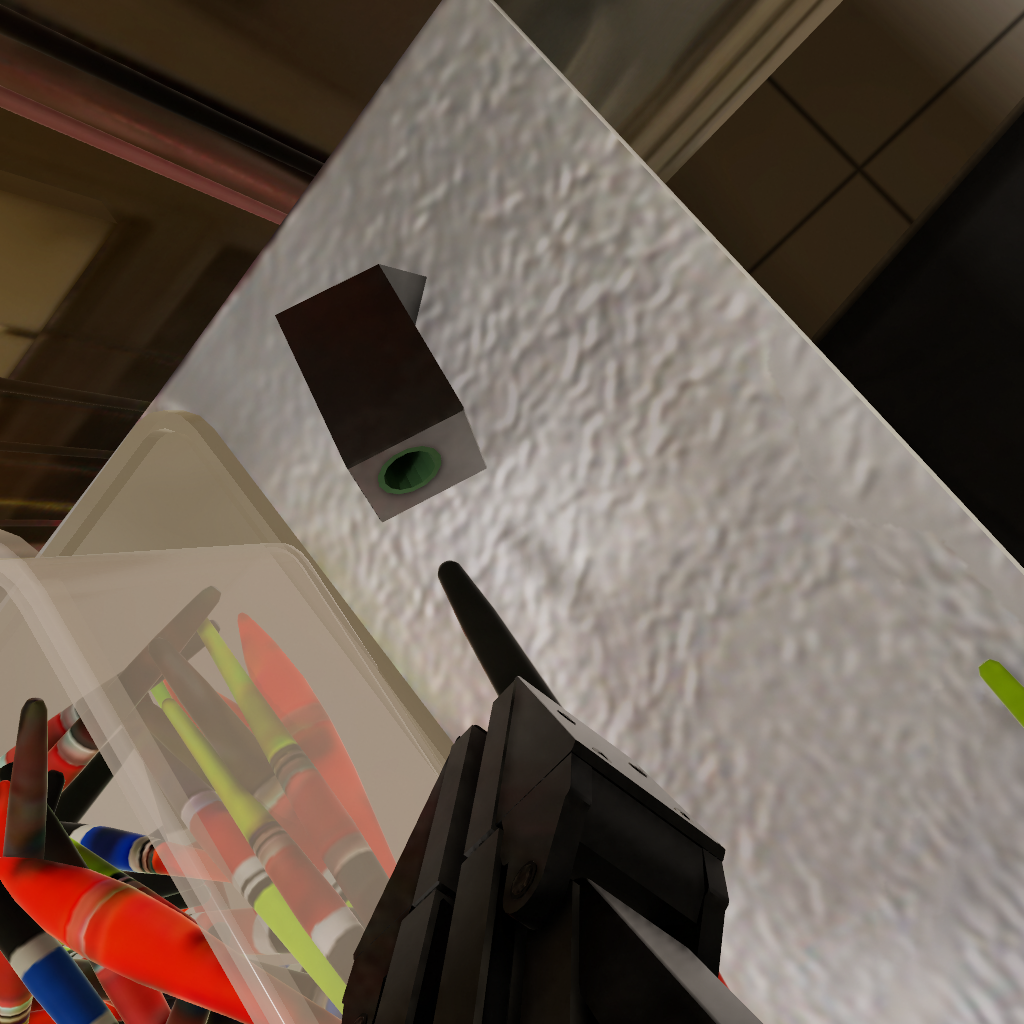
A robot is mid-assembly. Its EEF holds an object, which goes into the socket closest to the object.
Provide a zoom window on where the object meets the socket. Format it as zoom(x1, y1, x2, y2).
zoom(220, 340, 600, 720)
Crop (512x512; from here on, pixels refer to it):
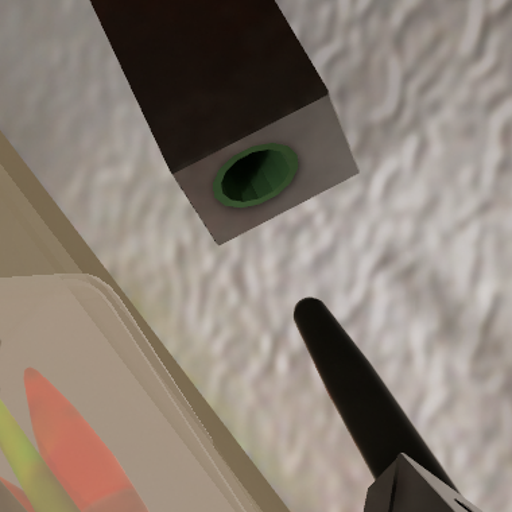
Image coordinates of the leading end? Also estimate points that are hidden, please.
[304, 304]
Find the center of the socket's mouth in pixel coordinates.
[256, 176]
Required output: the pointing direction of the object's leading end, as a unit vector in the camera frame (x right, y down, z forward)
[-0.49, -0.70, 0.52]
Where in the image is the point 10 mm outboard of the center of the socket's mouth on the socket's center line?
[282, 226]
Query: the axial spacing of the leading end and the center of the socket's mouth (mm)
11 mm
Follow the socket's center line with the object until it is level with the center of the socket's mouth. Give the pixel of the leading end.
[276, 249]
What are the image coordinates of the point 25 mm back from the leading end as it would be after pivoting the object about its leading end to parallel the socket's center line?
[372, 438]
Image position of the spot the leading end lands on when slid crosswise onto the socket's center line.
[285, 233]
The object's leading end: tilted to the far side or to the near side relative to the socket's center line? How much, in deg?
far side, 0.4°
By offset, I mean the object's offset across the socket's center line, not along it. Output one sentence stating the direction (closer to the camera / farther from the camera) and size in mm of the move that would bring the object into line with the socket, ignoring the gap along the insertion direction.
Move it 20 mm closer to the camera.
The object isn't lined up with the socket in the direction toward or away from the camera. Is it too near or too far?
Too far
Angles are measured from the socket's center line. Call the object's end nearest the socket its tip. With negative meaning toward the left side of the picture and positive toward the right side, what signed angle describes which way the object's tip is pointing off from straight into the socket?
-4.0°
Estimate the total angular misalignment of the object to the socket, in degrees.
4.0°
